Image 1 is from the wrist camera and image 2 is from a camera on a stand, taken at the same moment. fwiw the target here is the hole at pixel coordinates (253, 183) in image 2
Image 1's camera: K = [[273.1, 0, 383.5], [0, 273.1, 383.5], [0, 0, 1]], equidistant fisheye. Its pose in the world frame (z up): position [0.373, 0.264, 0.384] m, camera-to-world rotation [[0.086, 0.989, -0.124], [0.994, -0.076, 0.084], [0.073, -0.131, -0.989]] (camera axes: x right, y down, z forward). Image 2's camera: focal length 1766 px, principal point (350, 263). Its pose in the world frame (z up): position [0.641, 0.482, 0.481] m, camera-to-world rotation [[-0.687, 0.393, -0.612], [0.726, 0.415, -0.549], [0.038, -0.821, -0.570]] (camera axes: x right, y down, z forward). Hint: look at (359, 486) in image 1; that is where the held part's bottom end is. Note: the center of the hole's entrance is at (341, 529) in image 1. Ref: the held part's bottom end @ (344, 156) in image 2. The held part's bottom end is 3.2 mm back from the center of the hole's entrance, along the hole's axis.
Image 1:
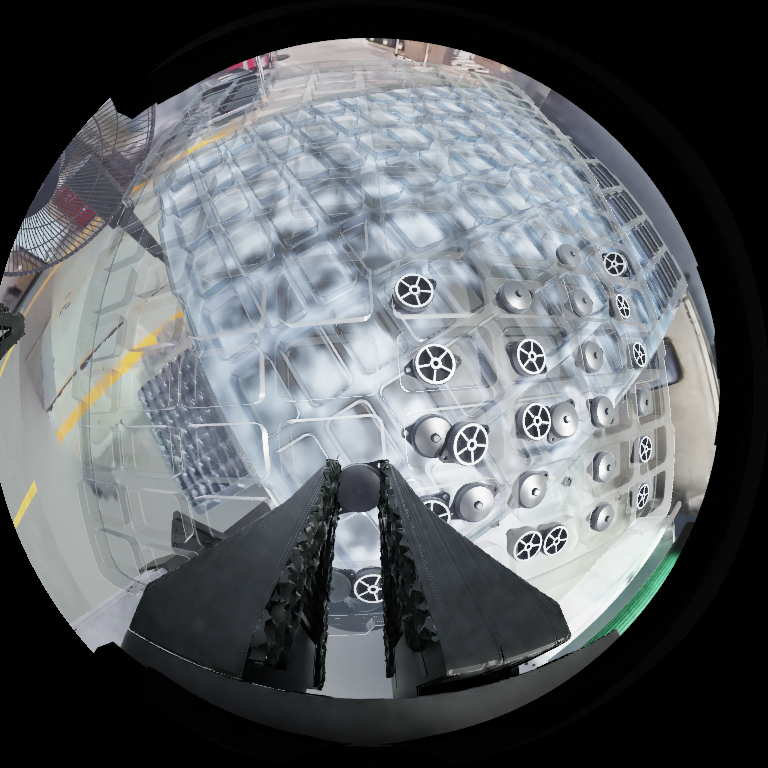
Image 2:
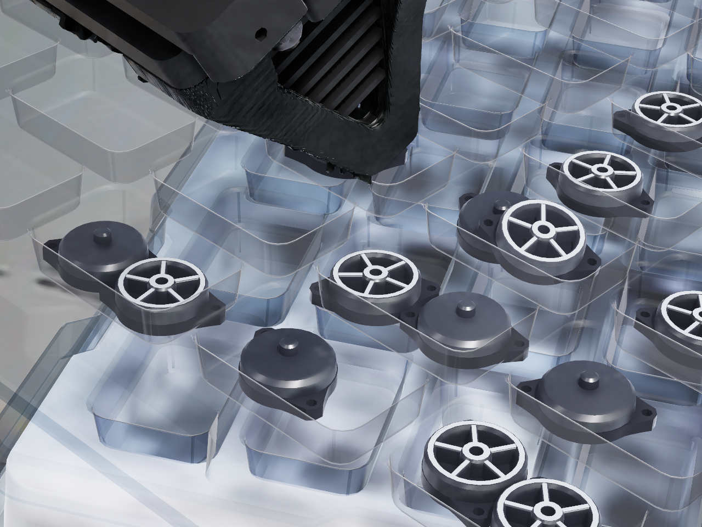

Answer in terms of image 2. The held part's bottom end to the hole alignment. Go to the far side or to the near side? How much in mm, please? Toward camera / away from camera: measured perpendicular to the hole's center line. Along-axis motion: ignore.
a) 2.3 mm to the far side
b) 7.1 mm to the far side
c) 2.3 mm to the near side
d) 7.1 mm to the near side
d
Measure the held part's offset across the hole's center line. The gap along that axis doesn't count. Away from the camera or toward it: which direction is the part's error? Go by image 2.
Away from the camera.
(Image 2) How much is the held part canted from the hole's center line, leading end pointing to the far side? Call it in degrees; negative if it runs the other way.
-0.9
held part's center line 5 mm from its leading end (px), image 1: (359, 489)
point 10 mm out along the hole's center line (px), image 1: (339, 539)
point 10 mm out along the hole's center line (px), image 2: (253, 143)
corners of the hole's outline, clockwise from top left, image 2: (141, 168), (230, 126), (366, 199), (277, 248)
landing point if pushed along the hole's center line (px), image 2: (344, 169)
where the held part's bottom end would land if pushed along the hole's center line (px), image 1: (359, 484)
